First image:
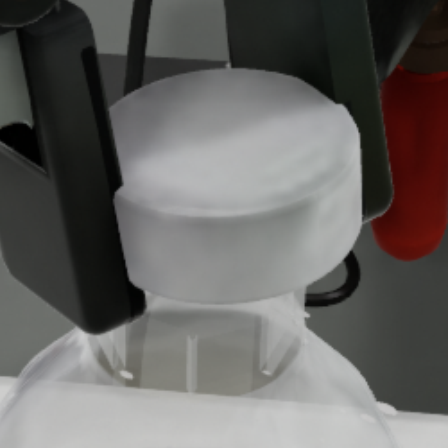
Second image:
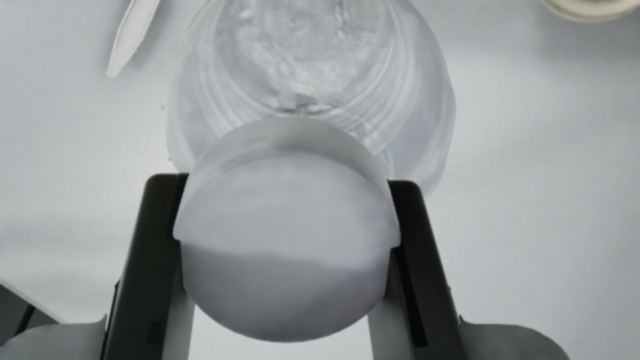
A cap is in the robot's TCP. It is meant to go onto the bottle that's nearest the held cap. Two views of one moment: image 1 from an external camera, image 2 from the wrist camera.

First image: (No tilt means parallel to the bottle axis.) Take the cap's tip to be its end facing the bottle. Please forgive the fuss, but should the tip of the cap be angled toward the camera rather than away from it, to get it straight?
No

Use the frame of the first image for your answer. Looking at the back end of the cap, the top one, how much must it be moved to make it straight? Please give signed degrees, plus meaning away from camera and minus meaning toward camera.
-6°

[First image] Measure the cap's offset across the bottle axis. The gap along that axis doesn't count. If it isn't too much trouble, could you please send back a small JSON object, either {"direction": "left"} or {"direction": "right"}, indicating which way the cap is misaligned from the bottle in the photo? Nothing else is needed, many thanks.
{"direction": "right"}

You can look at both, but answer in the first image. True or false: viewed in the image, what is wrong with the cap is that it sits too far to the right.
True

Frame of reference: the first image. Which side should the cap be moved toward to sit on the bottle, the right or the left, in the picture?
left

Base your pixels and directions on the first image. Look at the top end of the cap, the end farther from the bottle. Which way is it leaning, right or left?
Left

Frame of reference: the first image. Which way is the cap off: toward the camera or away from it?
Away from the camera, 2.6 mm.

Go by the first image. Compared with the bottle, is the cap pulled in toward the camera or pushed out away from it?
Pushed out

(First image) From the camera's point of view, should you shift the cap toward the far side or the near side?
The near side
